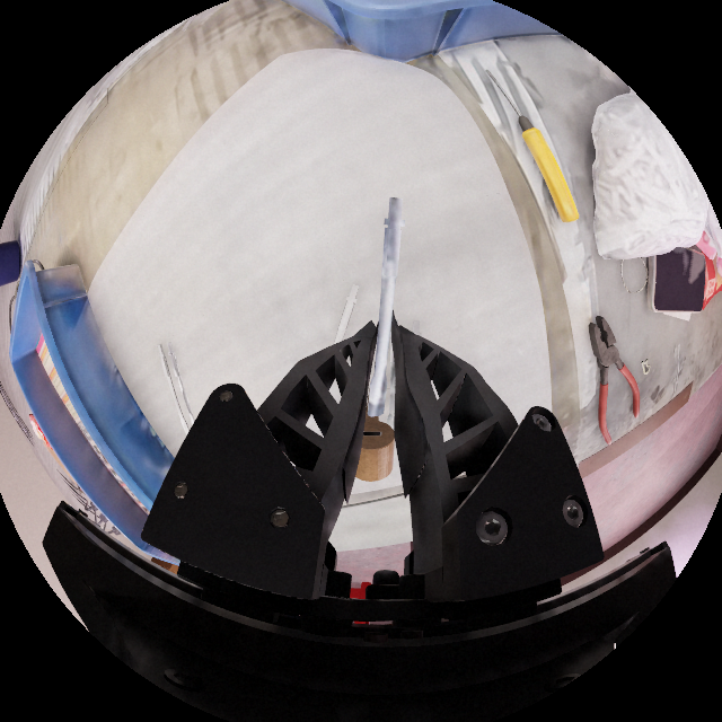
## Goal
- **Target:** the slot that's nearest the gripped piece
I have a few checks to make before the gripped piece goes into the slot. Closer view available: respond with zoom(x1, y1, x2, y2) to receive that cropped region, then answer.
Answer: zoom(300, 350, 420, 470)
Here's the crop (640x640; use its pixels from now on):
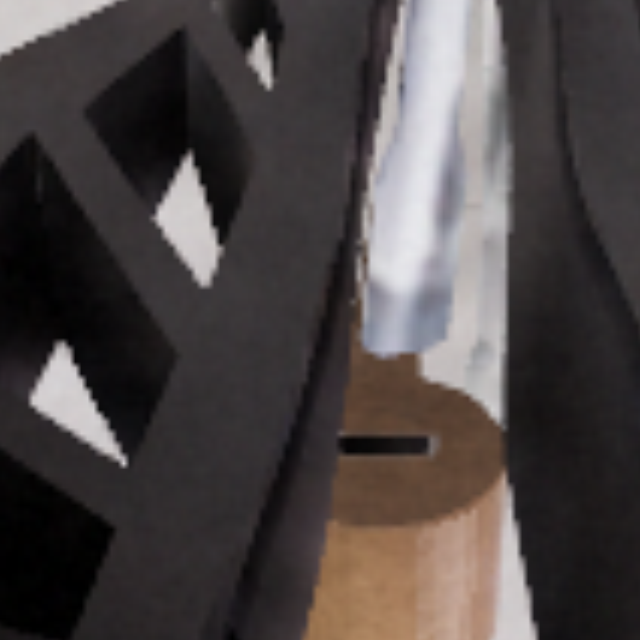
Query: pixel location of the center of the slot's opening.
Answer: (379, 445)
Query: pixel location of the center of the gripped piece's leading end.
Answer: (403, 351)
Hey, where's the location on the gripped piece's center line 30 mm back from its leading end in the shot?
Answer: (435, 59)
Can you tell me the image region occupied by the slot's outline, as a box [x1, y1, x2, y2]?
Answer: [328, 435, 429, 455]
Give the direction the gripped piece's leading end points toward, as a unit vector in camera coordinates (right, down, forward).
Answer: [-0.05, 0.87, 0.49]
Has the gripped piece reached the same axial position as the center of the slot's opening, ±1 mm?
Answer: No
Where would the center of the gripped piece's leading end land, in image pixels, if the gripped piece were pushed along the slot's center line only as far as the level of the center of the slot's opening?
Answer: (402, 464)
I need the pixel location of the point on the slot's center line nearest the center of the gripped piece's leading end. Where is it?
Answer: (378, 332)
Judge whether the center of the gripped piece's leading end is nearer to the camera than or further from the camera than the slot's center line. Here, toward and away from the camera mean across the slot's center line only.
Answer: Nearer
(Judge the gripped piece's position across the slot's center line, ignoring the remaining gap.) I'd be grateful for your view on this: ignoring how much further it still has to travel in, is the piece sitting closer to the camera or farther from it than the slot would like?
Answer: closer
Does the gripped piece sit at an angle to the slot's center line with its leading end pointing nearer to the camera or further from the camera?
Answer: Further
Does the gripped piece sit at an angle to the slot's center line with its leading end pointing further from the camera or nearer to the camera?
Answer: Further
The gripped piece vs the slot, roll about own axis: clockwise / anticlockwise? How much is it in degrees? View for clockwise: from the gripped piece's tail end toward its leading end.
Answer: Hard to tell from this view: probably between 8.0° clockwise and 21.0° anticlockwise. A closer look or another angle would help.
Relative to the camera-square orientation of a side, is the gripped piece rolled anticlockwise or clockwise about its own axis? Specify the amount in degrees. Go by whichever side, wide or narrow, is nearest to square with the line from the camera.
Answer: Hard to tell from this view: probably between 5.0° clockwise and 24.0° anticlockwise. A closer look or another angle would help.
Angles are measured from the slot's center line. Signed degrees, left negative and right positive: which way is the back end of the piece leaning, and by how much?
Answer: +4.4°
